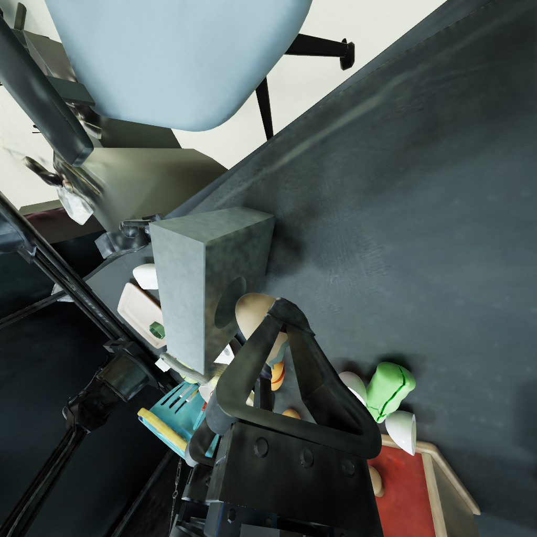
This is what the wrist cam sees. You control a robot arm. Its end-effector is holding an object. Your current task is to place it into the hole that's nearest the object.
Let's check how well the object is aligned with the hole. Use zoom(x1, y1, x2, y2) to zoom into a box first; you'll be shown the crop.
zoom(170, 240, 330, 400)
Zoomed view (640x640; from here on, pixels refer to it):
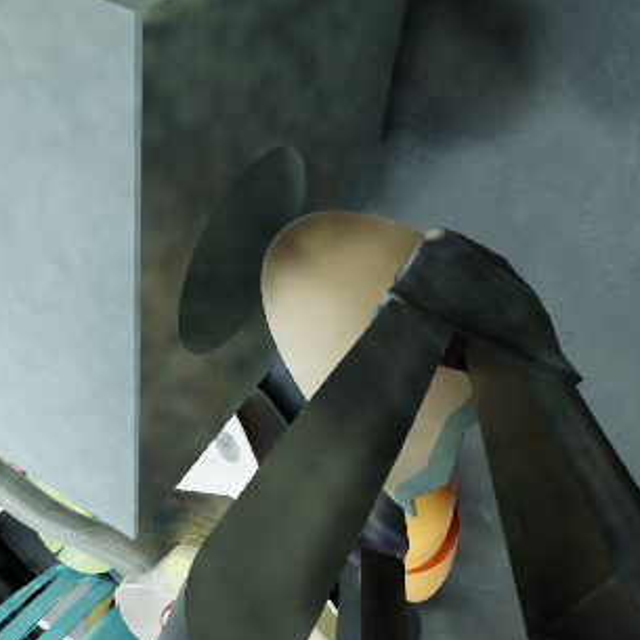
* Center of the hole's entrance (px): (249, 248)
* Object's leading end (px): (279, 236)
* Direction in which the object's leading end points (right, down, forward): [-0.77, -0.57, 0.28]
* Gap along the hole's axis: 2.3 mm
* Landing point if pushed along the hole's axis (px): (269, 231)

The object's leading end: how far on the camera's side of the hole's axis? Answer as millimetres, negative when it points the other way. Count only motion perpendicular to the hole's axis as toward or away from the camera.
-5.6

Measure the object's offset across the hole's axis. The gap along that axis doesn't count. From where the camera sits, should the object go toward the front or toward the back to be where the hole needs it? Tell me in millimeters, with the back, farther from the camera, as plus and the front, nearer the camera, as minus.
-5.6 mm

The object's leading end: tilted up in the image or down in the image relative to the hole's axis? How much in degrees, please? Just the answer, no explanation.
Up, 15°

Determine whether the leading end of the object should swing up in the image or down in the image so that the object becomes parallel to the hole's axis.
Down
